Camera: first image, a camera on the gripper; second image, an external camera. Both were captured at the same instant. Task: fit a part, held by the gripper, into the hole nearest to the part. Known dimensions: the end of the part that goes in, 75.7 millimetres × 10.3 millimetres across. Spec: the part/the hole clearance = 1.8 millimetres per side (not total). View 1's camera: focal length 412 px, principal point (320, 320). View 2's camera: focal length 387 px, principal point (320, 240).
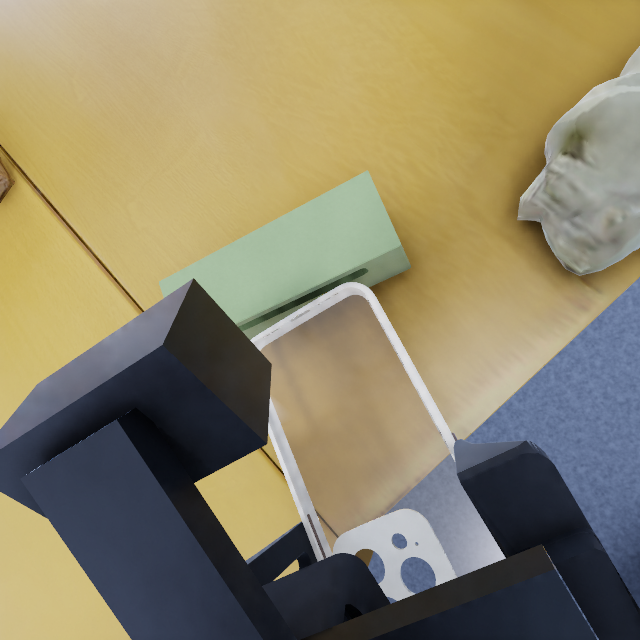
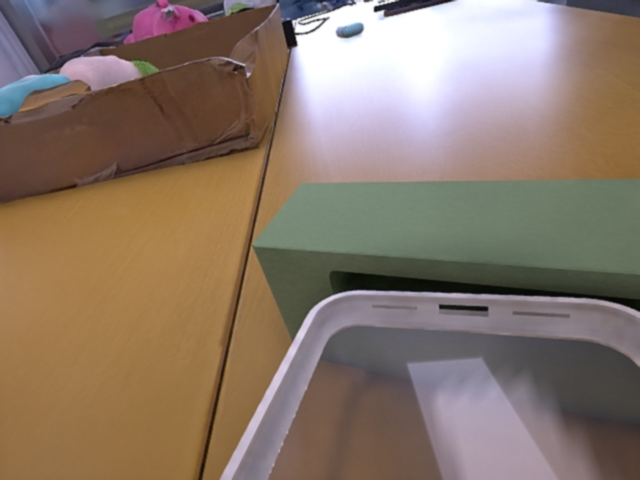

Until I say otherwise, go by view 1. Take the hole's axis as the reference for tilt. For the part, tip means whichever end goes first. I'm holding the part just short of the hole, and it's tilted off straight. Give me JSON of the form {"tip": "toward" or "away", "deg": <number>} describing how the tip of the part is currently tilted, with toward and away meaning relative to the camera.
{"tip": "away", "deg": 11}
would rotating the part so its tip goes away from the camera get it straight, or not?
no
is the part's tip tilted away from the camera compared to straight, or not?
yes
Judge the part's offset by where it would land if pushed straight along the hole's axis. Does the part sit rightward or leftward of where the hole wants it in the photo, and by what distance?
Leftward, 2 mm
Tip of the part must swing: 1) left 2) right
2
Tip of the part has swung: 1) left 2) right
1
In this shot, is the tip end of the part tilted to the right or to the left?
It's tilted to the left.
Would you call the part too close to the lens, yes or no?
Yes
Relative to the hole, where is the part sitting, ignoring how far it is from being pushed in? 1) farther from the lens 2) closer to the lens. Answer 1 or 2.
2
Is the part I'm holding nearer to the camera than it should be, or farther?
It's nearer than it should be.
